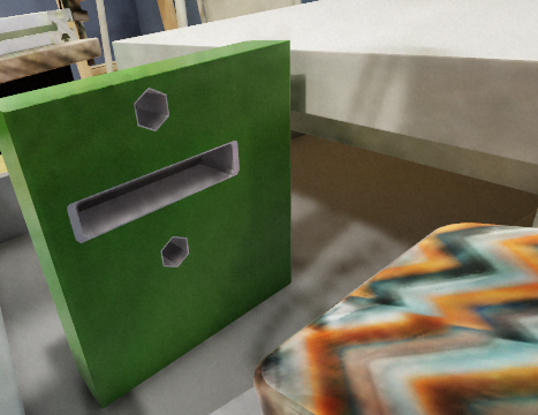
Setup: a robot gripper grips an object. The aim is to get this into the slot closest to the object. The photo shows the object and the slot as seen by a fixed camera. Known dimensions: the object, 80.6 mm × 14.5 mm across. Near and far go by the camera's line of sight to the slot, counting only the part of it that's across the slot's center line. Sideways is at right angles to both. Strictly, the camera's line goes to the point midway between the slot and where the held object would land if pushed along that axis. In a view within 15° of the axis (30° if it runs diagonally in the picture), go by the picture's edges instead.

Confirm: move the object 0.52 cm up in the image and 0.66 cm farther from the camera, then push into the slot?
Not yet. Swing the object's tail end 11° down in the image and 11° farther from the camera, pivoting on its leading end. Then make that move, and slide it straight in.
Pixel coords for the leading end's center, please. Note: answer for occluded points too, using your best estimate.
(366,307)
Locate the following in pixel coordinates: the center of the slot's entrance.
(164,187)
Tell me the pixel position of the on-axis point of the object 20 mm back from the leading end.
(456,334)
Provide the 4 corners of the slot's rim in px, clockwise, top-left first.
(74,203), (232,142), (234,174), (85,239)
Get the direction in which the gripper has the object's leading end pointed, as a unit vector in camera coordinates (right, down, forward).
[-0.51, -0.06, 0.86]
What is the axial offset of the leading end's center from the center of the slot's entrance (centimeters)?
10.19
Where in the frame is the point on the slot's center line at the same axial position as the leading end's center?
(385,293)
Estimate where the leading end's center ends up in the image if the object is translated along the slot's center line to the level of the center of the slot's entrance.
(148,192)
